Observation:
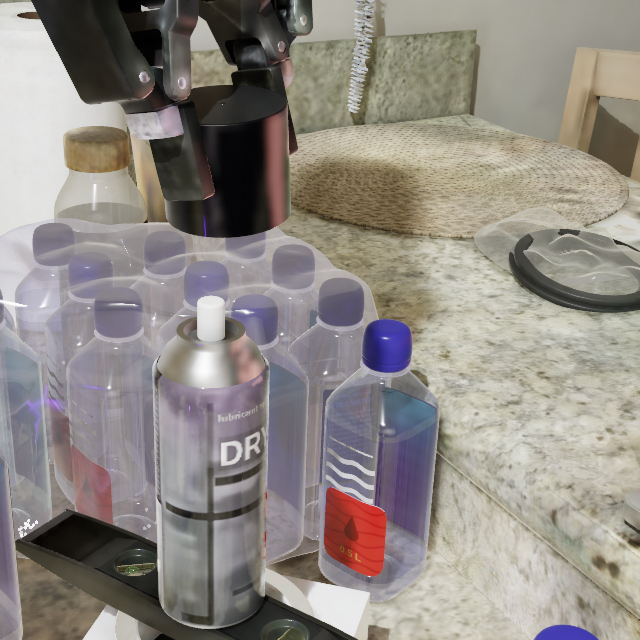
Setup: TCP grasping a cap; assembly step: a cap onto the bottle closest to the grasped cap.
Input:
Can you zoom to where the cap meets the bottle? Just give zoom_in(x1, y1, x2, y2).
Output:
zoom_in(100, 50, 380, 330)
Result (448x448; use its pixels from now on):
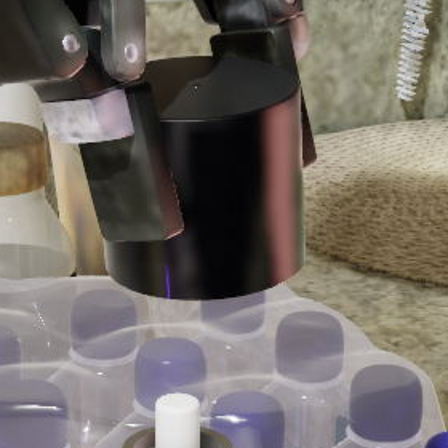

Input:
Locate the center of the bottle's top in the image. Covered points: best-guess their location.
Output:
(177, 400)

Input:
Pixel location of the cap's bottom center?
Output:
(206, 259)

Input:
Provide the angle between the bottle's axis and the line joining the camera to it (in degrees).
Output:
66.1

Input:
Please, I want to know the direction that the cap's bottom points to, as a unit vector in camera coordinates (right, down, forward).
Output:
[0.02, 0.88, 0.48]

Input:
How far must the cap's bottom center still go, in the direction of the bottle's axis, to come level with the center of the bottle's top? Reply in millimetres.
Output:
40.9 mm

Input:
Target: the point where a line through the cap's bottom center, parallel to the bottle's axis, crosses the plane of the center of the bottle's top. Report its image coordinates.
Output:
(205, 404)

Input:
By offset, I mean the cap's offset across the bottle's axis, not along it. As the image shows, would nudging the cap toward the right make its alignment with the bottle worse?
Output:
Yes

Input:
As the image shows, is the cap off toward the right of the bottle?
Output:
Yes

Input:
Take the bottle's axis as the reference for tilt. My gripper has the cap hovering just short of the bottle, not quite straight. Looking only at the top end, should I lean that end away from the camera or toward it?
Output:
Away from the camera.

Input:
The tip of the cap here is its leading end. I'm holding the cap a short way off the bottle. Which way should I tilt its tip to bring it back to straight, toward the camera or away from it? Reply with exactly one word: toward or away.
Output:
toward

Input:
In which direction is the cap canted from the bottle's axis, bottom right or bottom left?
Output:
right

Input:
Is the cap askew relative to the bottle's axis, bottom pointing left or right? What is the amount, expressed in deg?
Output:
3.3° right

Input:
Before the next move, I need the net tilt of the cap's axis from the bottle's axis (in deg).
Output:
4.9
